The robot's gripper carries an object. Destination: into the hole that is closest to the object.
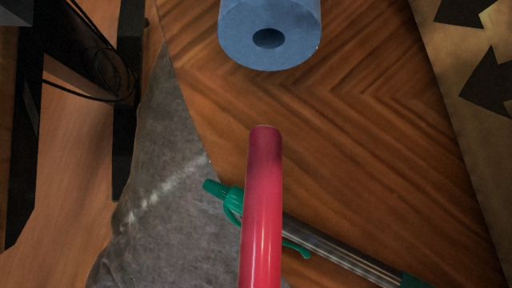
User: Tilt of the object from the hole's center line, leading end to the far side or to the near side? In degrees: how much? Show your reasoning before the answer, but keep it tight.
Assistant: If it were straight, the object would be seen about 62° from end-on
It's seen about 67° from end-on
Its back end leans 67 - 62 = 5° to the far side, so its leading end points to the near side
So: Near side, 5°
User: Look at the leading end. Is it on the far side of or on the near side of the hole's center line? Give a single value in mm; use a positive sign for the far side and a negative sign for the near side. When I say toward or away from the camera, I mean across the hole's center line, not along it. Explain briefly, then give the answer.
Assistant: Leading end at [265, 126], hole at [268, 39]
Gap along the axis ≈ 34.7 mm
Pushed straight in, it lands at [269, 34]
Its miss has a component of 4.9 px to the near side
Scale that way ≈ 2.16 px/mm
Offset = 4.9 / 2.16 = 2.3 mm
So: -2.3
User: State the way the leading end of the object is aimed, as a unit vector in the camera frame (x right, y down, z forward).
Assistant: [0.05, -0.94, 0.34]
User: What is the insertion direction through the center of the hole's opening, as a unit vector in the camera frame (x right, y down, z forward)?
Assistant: [0.05, -0.91, 0.42]
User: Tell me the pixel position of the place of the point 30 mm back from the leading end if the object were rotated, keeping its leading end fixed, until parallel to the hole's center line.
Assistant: [261, 233]
